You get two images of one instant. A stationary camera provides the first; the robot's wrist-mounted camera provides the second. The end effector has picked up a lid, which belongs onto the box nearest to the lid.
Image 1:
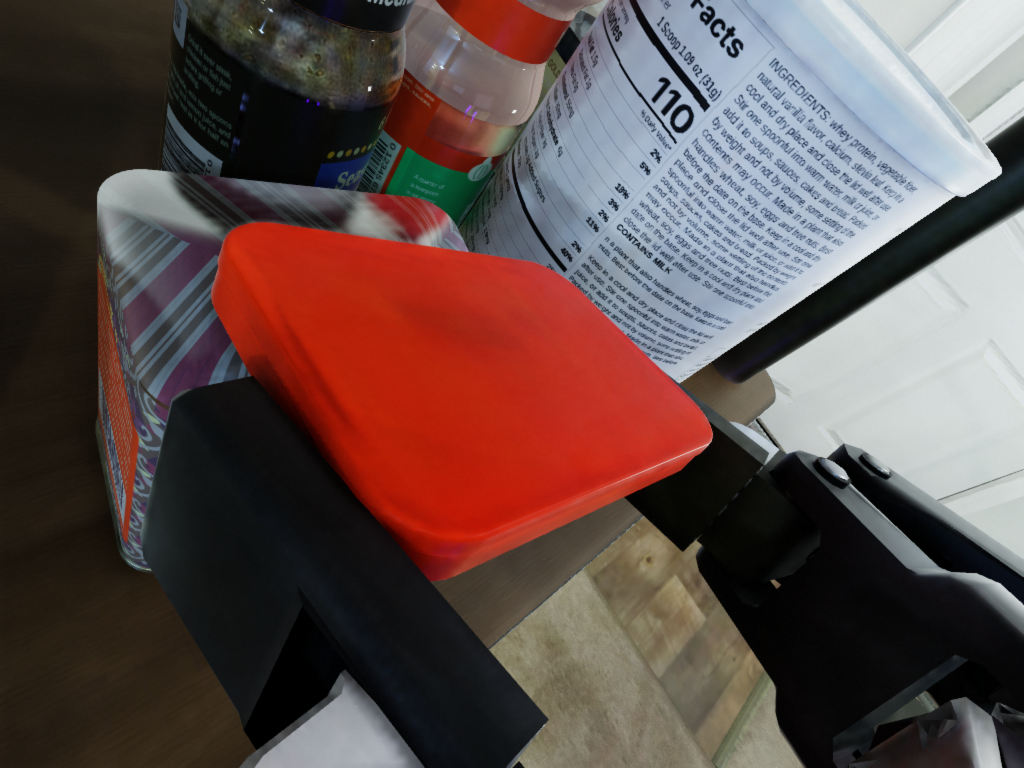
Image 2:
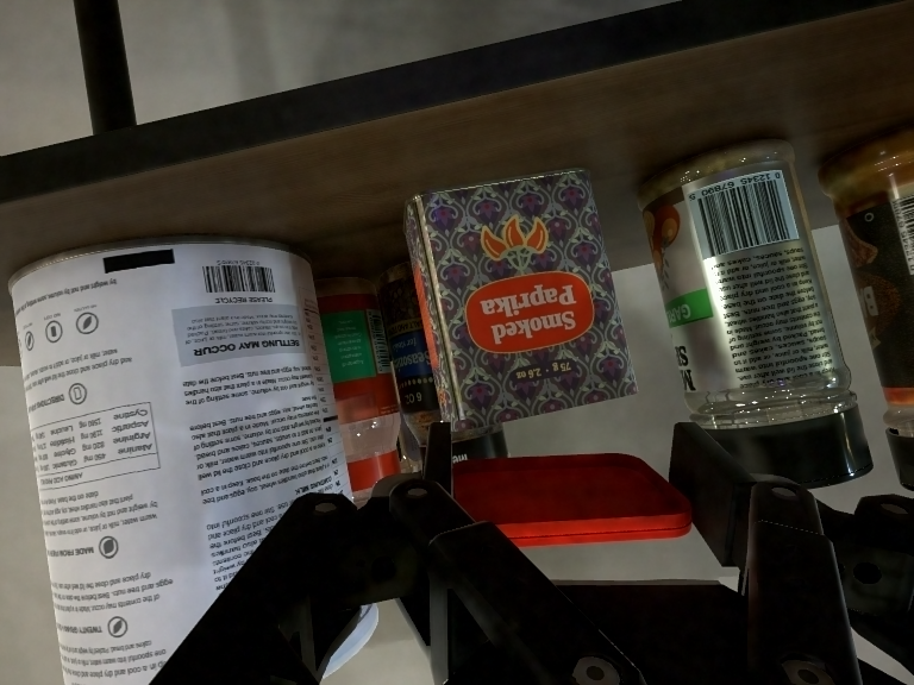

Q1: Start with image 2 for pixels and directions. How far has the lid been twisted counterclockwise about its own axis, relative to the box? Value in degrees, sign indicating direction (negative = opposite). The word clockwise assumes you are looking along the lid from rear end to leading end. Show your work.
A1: Across its leading end, its midline runs from [452, 488] to [664, 477]
Matched to the box, that would run from [453, 489] to [663, 476]
So it's rolled about 2° counterclockwise
=> +2
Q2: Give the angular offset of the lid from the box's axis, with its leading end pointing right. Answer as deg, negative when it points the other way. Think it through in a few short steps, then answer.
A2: Leading end at [560, 482]
10 mm back along its center line: [559, 515]
If it were straight, that would be at [567, 517]
The difference has a component of 7.4 px left
At about 3.47 px/mm, that's 7.4 / 3.47 = 2.1 mm
Its rear end leans asin(2.1 / 10) = 12° that way, so its leading end points right
=> +12
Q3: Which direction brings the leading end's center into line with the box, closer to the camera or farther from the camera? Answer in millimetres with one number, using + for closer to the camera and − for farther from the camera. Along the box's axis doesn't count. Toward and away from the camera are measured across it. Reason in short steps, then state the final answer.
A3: Image 2: leading end at [560, 482], box at [535, 410]
Image 1: leading end at [491, 382], box at [337, 282]
Let g be the gap along the axis, d the offset away from image 2's camera, and s the offset to the right in image 2
s ≈ 3.0 mm
In image 2 it looks 21.7 mm out along the axis: 1.0 g - 0.06 d = 21.7
In image 1 it looks 23.2 mm across the axis (right is positive): -0.78 d - 0.63 s = 23.2
Solving: g = 19.8 mm, d = -32.2 mm
=> -32.2
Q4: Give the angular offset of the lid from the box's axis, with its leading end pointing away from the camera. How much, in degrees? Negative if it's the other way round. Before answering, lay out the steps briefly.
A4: Leading end at [560, 482]
10 mm back along its center line: [559, 515]
If it were straight, that would be at [567, 517]
The difference has a component of 2.0 px farther from the camera
At about 0.9 px/mm, that's 2.0 / 0.9 = 2.2 mm
Its rear end leans asin(2.2 / 10) = 13° that way, so its leading end points closer to the camera
=> -13
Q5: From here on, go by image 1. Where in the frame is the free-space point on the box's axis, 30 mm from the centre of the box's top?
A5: [404, 143]
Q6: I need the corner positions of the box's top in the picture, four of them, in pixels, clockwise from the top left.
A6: [83, 167], [440, 197], [526, 368], [155, 434]
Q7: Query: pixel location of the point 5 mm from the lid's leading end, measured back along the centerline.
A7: [510, 355]
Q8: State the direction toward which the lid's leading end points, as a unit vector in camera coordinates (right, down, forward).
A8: [-0.50, 0.72, 0.49]
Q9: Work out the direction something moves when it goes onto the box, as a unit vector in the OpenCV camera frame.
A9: [-0.52, 0.49, 0.70]
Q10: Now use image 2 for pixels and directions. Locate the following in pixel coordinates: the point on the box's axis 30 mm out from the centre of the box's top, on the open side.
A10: [553, 495]
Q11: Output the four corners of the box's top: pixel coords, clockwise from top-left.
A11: [443, 426], [598, 393], [646, 391], [453, 432]
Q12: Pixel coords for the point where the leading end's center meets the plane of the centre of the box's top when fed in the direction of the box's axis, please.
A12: [546, 415]
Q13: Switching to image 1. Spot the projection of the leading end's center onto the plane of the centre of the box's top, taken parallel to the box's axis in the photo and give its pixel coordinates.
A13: [431, 443]
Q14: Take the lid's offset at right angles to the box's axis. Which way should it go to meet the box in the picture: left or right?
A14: Left
